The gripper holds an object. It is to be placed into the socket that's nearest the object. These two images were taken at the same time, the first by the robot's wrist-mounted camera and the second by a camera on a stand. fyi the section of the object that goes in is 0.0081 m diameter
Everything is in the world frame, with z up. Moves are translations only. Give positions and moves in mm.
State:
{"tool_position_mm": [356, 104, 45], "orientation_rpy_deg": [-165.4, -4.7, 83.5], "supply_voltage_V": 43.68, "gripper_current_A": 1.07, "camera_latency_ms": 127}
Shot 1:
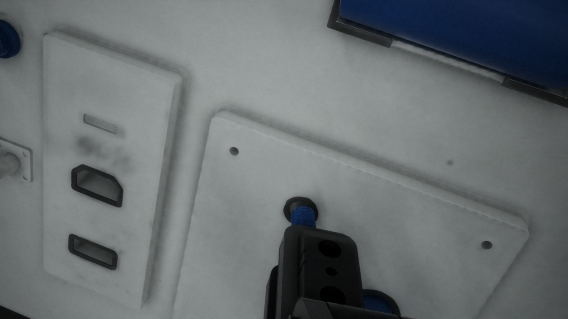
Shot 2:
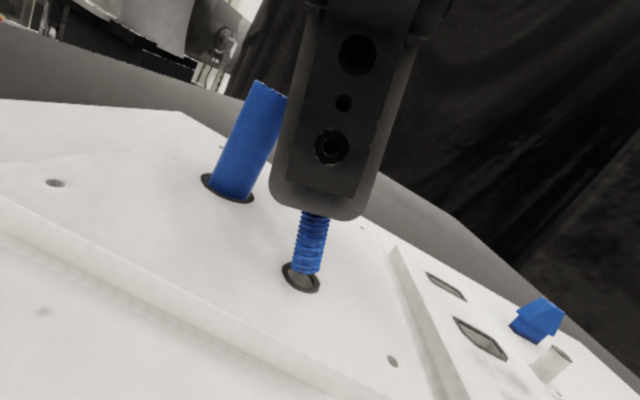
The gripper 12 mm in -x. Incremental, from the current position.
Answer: [-12, 0, 0]

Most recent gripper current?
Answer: 1.07 A
